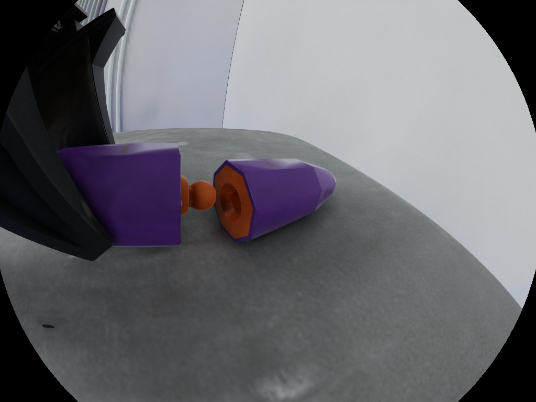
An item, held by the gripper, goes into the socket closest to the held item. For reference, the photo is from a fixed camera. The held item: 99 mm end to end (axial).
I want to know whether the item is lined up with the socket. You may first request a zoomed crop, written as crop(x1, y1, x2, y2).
crop(130, 100, 300, 270)
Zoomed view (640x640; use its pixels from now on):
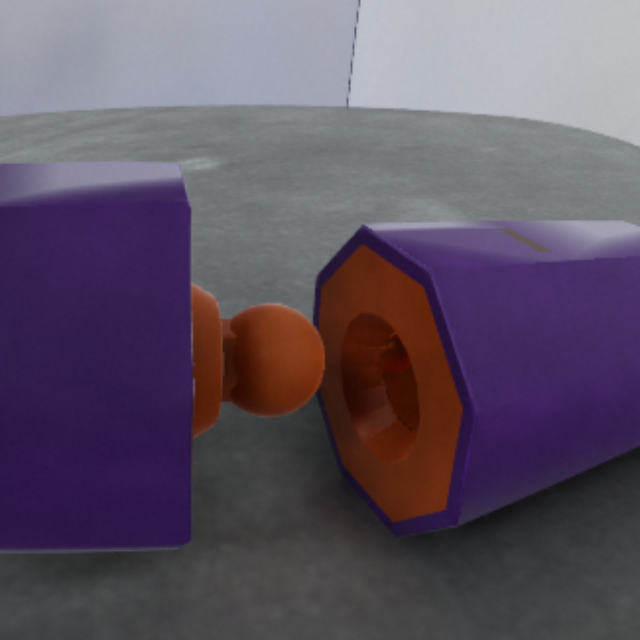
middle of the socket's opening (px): (377, 388)
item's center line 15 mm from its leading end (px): (172, 361)
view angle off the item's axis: 73.2 degrees
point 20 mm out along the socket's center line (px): (208, 428)
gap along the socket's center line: 8.6 mm
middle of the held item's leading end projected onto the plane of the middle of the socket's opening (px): (395, 344)
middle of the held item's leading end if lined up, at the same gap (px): (309, 404)
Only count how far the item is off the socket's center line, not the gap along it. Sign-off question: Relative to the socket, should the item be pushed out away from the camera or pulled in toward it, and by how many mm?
Out away from the camera, 6.0 mm
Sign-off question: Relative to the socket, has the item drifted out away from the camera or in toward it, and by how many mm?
In toward the camera, 6.0 mm
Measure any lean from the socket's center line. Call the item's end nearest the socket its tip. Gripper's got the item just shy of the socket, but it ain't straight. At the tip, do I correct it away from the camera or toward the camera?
Away
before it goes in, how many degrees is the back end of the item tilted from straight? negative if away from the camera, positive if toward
-6.6°
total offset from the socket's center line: 7.3 mm
